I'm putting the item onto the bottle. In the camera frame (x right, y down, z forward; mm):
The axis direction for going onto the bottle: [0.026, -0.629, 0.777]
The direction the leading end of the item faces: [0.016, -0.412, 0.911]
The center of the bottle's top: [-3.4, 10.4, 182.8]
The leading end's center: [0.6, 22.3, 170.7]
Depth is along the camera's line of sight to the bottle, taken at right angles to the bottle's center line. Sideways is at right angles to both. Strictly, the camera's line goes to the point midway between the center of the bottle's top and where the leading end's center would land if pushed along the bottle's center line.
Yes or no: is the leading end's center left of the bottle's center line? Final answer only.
no
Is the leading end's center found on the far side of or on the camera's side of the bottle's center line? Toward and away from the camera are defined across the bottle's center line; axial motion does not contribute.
far side
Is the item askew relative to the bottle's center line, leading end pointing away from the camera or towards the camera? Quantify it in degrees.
away, 15°
